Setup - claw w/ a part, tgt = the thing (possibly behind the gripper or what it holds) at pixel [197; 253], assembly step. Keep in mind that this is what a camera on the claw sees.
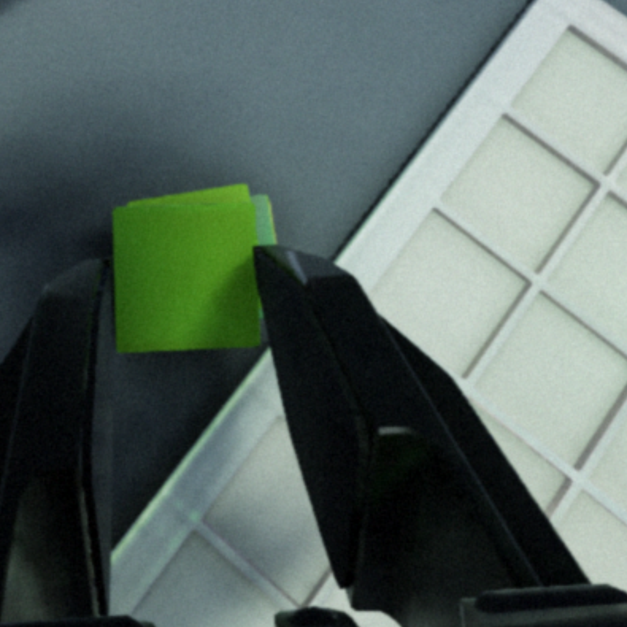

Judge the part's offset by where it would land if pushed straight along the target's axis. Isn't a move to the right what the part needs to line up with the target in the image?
Yes
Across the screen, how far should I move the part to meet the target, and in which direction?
3 mm to the right
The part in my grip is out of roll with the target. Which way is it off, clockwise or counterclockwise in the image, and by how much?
Clockwise, by 7°.
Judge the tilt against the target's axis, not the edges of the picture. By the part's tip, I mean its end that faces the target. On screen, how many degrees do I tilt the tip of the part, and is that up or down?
9°, down
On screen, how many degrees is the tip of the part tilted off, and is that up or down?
9°, up
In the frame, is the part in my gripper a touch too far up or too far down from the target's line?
down
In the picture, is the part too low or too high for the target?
It's too low in the picture.
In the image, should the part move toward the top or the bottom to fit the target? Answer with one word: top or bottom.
top
